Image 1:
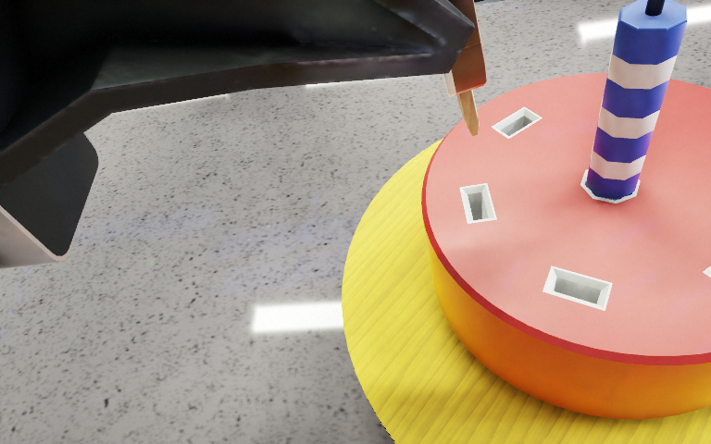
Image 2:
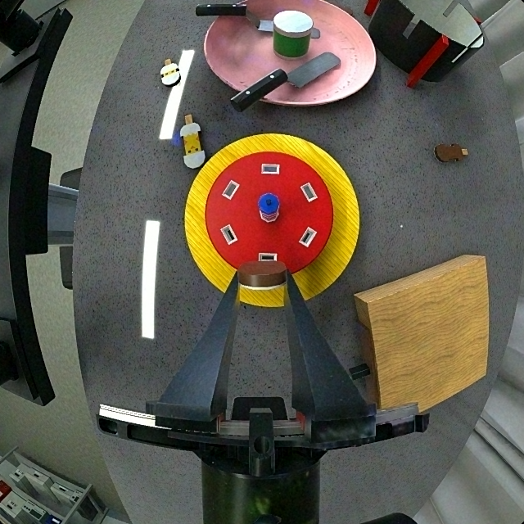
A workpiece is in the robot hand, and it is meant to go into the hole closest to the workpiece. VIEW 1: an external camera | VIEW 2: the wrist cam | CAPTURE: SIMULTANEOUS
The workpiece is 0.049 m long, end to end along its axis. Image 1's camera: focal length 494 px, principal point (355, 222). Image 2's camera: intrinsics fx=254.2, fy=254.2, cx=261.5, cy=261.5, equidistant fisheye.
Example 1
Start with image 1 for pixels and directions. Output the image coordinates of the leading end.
(471, 126)
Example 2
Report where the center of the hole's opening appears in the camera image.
(477, 202)
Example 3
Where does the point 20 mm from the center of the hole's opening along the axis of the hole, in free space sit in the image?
(476, 151)
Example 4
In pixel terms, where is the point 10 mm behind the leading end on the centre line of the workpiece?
(464, 94)
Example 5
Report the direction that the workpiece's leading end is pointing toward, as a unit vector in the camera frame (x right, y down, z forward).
[0.34, 0.61, 0.72]
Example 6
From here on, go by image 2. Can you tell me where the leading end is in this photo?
(264, 261)
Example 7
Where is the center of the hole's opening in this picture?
(267, 258)
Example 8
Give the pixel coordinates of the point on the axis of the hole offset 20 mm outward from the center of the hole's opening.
(267, 260)
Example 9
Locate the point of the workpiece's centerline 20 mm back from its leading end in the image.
(263, 268)
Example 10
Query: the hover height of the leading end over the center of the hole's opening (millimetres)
26.6
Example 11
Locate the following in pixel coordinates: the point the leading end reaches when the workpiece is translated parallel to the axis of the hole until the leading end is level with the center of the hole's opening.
(265, 259)
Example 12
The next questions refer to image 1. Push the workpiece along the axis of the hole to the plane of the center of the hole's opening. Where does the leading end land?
(474, 197)
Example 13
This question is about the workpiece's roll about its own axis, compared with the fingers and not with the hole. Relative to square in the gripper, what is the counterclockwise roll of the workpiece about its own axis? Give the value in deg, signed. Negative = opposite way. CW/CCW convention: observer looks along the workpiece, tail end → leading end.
3
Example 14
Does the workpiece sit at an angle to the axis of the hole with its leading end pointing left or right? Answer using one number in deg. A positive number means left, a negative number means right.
-8
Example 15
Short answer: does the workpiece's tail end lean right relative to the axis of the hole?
No
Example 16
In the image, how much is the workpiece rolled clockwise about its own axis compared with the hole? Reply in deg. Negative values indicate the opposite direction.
-3
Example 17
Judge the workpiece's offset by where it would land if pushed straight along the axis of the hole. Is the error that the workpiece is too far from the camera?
Yes
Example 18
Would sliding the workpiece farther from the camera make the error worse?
Yes
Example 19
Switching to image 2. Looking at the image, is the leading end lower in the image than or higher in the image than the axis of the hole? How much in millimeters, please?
0.5 mm lower
